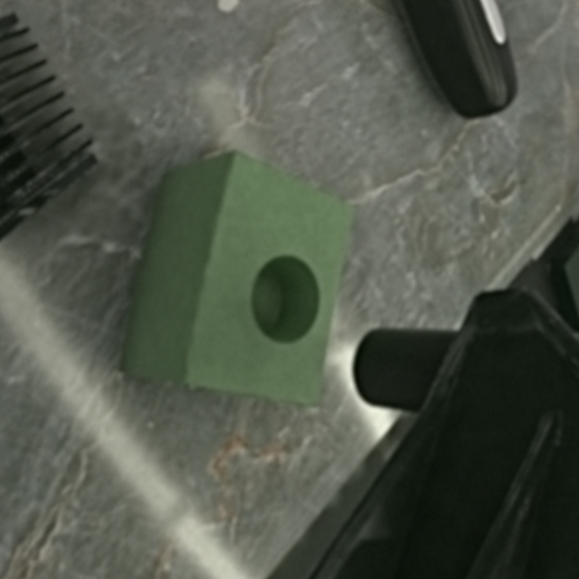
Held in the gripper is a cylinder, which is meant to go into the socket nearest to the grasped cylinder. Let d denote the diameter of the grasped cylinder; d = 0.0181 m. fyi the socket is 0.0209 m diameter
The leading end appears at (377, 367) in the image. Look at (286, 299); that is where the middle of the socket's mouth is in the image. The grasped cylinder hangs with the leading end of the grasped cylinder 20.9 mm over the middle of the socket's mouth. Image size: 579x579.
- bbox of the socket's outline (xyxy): [251, 254, 319, 343]
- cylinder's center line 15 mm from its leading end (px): (430, 371)
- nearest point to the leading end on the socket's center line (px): (347, 299)

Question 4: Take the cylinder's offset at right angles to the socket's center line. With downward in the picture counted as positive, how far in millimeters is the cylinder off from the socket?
+14 mm

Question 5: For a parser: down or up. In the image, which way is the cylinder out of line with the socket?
down

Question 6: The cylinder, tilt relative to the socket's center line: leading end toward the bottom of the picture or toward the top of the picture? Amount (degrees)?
0 deg
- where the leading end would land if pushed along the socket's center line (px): (316, 361)

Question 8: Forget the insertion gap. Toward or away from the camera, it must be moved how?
Toward the camera
